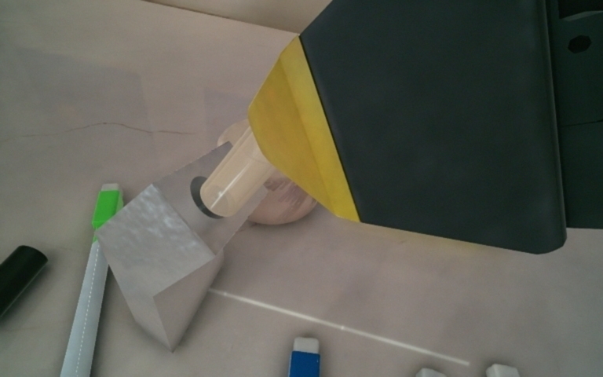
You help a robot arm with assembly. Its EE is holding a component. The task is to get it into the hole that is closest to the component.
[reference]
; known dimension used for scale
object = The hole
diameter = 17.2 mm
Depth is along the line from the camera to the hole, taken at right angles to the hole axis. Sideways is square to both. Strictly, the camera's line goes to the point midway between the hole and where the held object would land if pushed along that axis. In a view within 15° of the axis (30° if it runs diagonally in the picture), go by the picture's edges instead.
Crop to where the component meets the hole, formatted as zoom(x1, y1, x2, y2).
zoom(170, 120, 330, 280)
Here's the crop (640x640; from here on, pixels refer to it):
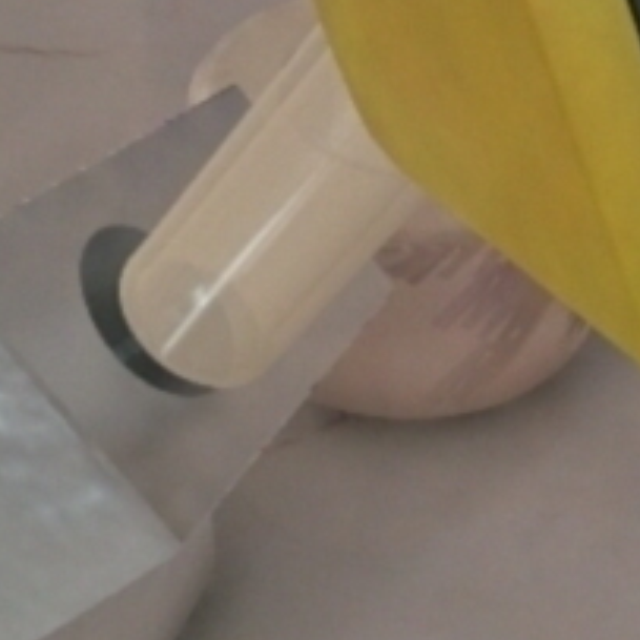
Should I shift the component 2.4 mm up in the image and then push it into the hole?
No. Tilt the component's rear end 10° down in the image and 7° away from the camera, pivoting on its leading end. Then make that move, and slide it straight in.
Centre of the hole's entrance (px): (160, 310)
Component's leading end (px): (198, 316)
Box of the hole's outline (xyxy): [80, 225, 234, 396]
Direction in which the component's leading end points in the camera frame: [-0.62, 0.60, 0.50]
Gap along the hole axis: 2.8 mm
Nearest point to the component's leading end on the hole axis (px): (181, 294)
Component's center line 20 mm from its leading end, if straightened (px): (366, 195)
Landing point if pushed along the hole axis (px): (176, 331)
